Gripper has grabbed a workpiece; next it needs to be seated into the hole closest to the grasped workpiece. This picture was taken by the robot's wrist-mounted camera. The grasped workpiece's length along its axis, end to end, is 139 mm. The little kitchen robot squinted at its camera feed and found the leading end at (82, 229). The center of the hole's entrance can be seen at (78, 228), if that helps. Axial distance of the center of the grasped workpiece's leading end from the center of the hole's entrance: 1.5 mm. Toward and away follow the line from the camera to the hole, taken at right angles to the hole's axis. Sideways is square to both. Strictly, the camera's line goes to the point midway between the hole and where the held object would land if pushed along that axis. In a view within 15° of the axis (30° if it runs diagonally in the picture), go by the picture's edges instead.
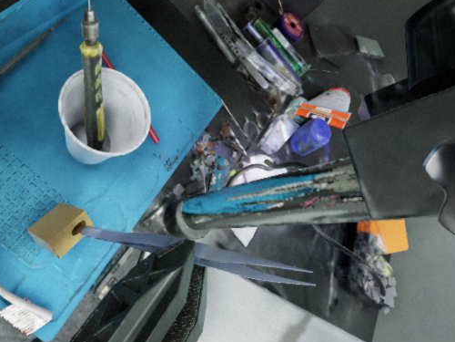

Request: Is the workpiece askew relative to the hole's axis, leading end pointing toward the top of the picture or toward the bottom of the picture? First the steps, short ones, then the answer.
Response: Leading end at (82, 229)
50 mm back along its center line: (130, 240)
If it were straight, that would be at (128, 249)
The difference has a component of 9.4 px toward the top of the picture
At about 1.7 px/mm, that's 9.4 / 1.7 = 5.5 mm
Its back end leans asin(5.5 / 50) = 6° that way, so its leading end points toward the bottom of the picture
=> down
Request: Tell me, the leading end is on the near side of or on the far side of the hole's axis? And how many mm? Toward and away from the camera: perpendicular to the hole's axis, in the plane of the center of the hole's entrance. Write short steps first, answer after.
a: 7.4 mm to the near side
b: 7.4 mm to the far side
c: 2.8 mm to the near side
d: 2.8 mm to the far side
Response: Leading end at (82, 229), hole at (78, 228)
Gap along the axis ≈ 1.5 mm
Pushed straight in, it lands at (81, 229)
Its miss has a component of 3.0 px to the far side
Scale that way ≈ 1.09 px/mm
Offset = 3.0 / 1.09 = 2.8 mm
=> d
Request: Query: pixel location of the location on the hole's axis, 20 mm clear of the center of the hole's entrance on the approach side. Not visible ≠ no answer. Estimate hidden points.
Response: (94, 234)
